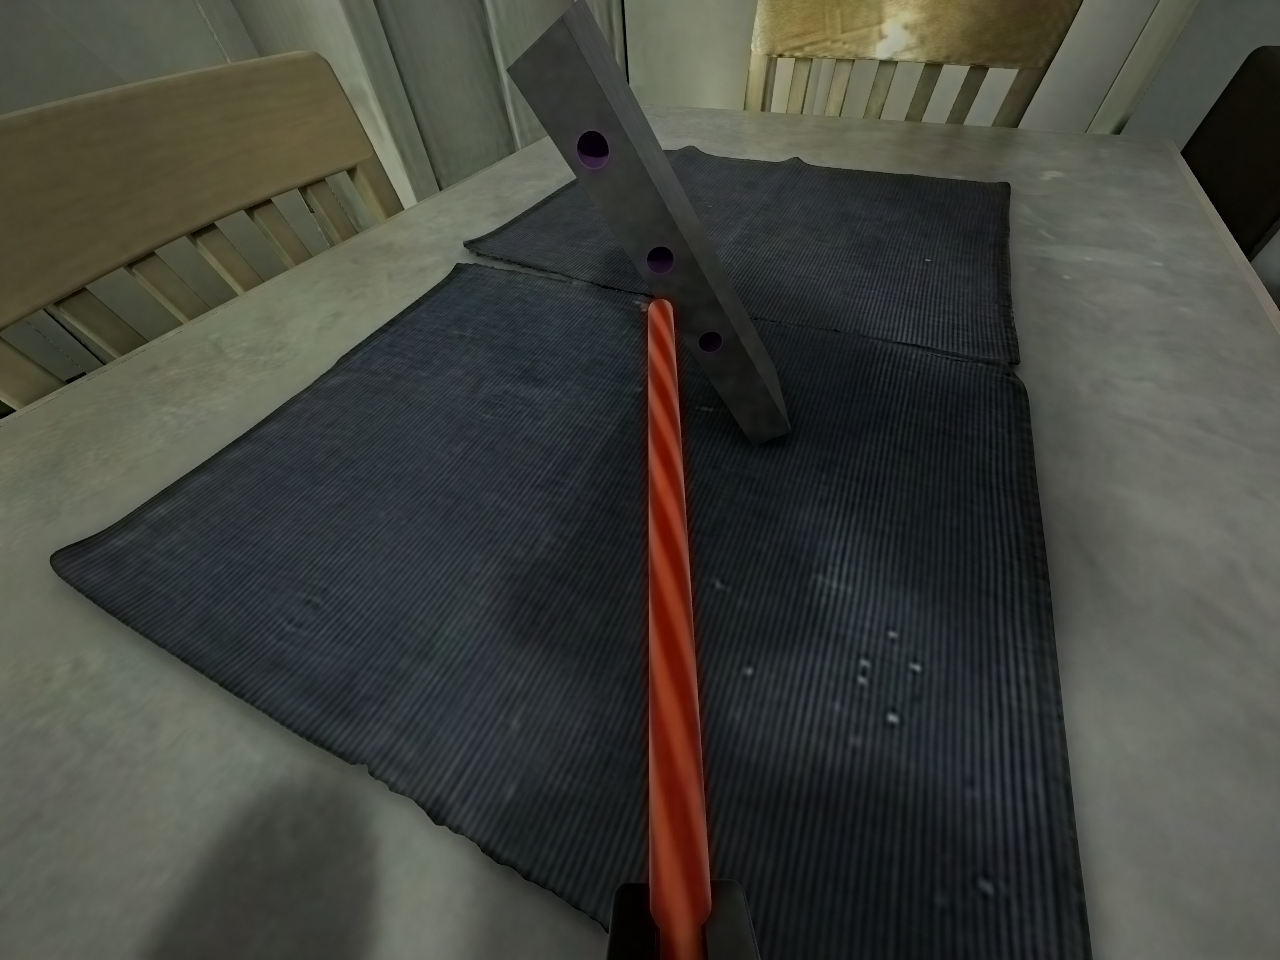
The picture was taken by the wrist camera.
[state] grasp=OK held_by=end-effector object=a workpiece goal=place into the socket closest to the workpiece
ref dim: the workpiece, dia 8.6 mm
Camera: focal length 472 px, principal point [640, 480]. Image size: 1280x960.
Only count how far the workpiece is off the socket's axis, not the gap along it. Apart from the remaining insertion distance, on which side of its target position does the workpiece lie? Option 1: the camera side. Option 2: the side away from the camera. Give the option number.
2
